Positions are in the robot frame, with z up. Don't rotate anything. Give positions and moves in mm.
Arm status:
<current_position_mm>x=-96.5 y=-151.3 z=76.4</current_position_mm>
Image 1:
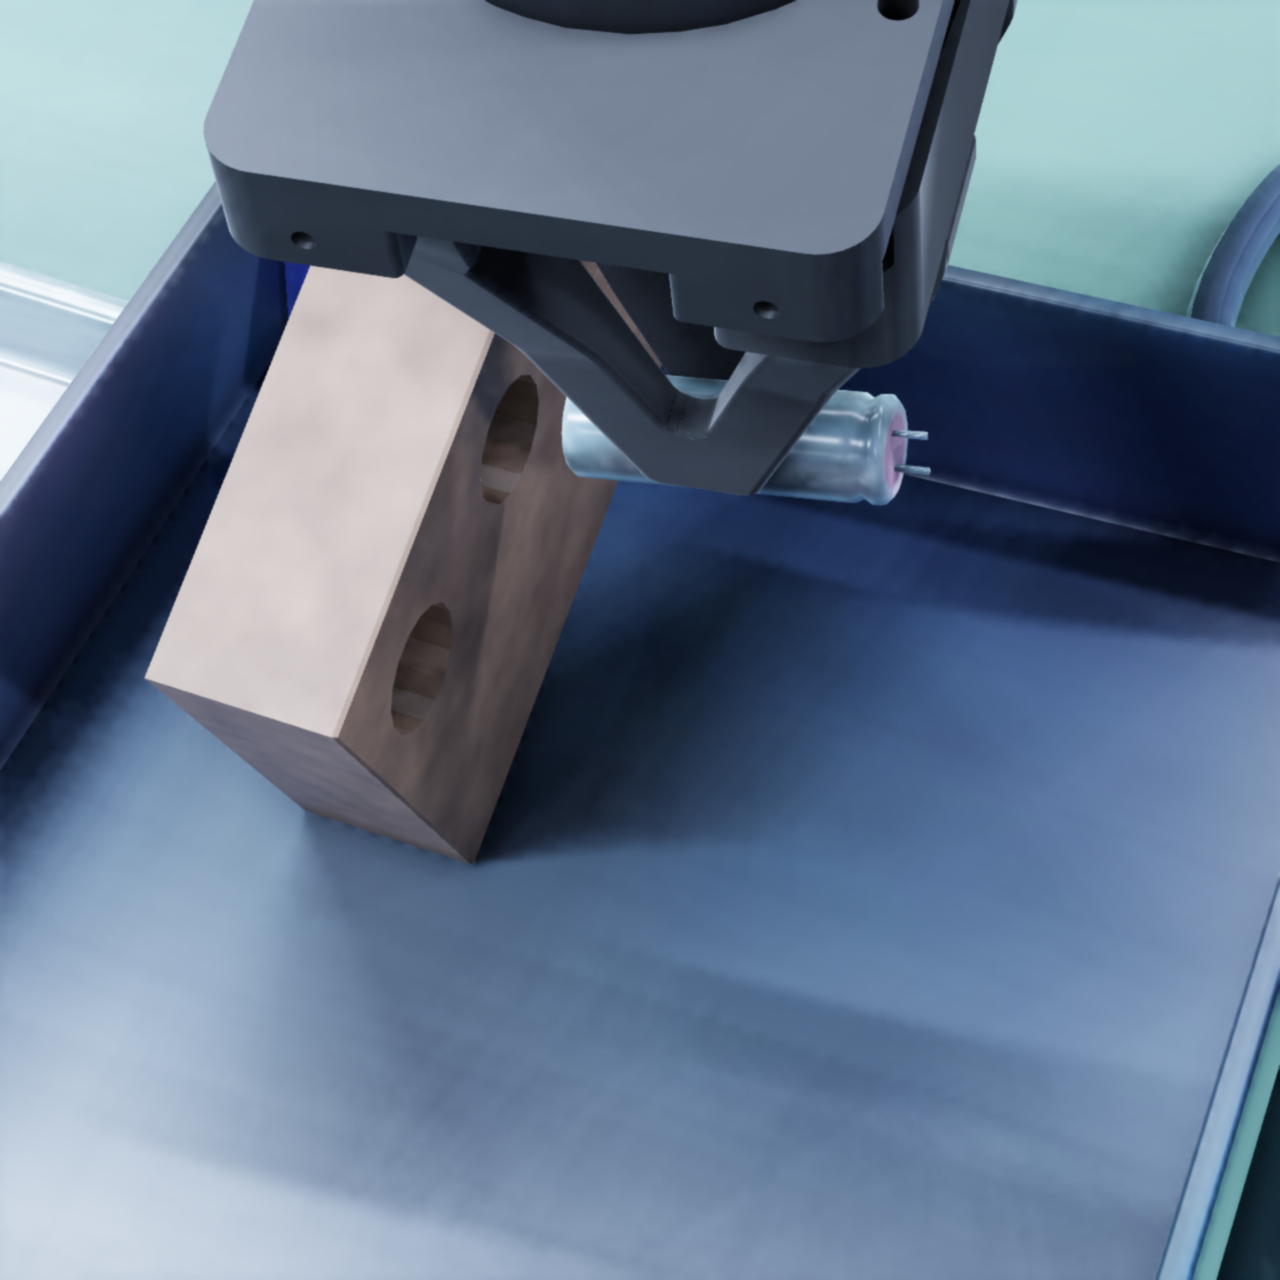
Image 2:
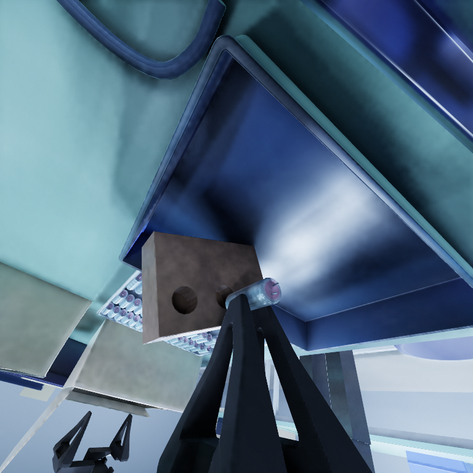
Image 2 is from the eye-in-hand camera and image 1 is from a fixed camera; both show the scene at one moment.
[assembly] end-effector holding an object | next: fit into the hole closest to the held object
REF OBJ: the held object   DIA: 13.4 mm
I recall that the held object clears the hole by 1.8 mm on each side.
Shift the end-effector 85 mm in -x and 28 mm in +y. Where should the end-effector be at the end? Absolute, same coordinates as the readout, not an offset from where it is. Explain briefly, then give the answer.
Now at x=-96.5 y=-151.3 z=76.4
Move by x=-85.0 y=28.0 z=0.0
x: -96.5 - 85.0 = -181.5
y: -151.3 + 28.0 = -123.3
z: 76.4 + 0.0 = 76.4
So: x=-181.5 y=-123.3 z=76.4
